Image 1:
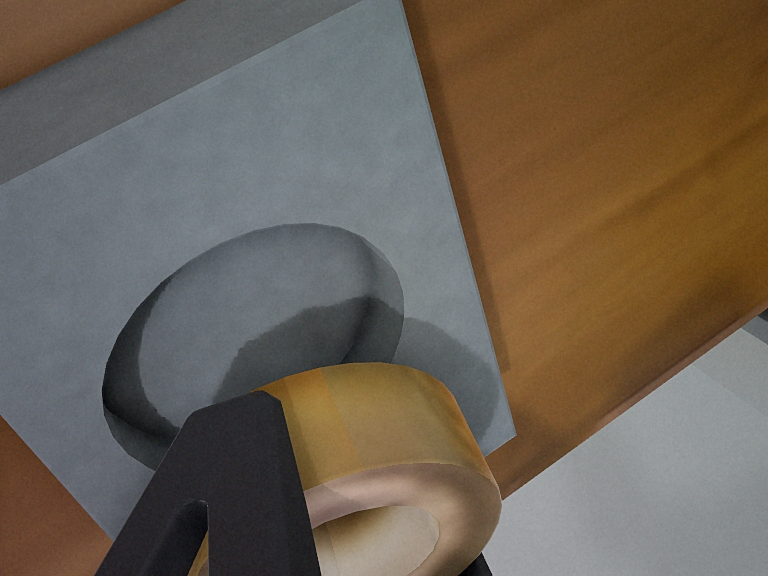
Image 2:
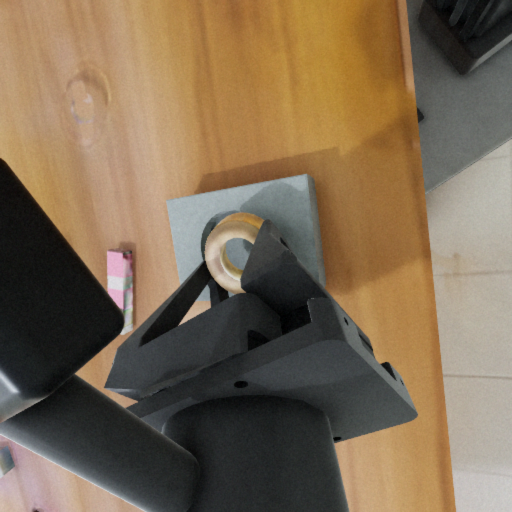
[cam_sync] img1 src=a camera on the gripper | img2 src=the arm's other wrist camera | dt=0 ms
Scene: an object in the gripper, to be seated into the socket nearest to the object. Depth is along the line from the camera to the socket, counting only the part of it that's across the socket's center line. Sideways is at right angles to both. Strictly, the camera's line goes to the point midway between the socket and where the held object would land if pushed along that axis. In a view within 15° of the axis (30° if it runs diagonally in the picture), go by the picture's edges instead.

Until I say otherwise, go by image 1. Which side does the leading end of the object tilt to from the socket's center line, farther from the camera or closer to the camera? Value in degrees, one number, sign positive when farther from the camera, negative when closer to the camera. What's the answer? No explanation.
-5

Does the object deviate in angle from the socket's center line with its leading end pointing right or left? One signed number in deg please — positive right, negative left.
15

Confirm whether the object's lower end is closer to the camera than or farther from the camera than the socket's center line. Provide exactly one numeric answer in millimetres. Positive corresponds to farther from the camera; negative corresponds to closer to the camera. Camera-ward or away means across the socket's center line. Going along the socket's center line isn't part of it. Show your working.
Image 1: leading end at (316, 458), socket at (265, 358)
Image 2: leading end at (244, 250), socket at (231, 248)
Let g be the gap along the axis, d the offset away from image 1's camera, and s the offset to the right in image 1
s ≈ -2.6 mm
In image 1 it looks 17.1 mm out along the axis: 0.66 g + 0.75 d + 0.01 s = 17.1
In image 2 it looks -7.5 mm out along the axis: 0.42 g - 0.91 d - 0.07 s = -7.5
Solving: g = 10.7 mm, d = 13.4 mm
Answer: 13.4
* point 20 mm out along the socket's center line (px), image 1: (322, 436)
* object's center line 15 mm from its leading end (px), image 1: (341, 542)
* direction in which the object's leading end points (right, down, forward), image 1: [-0.30, -0.65, 0.70]
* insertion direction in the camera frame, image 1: [-0.49, -0.47, 0.73]
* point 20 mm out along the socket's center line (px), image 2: (217, 252)
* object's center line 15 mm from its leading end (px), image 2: (239, 260)
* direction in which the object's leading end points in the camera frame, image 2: [0.18, -0.37, 0.91]
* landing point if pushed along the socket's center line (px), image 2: (250, 248)
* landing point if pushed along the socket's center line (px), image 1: (288, 418)

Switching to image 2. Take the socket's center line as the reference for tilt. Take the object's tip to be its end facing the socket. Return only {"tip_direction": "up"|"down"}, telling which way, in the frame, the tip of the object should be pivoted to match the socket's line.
{"tip_direction": "down"}

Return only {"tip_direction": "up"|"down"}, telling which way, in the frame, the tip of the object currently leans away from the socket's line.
{"tip_direction": "up"}

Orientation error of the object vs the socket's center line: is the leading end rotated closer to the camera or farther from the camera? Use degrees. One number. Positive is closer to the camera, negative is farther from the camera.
-4
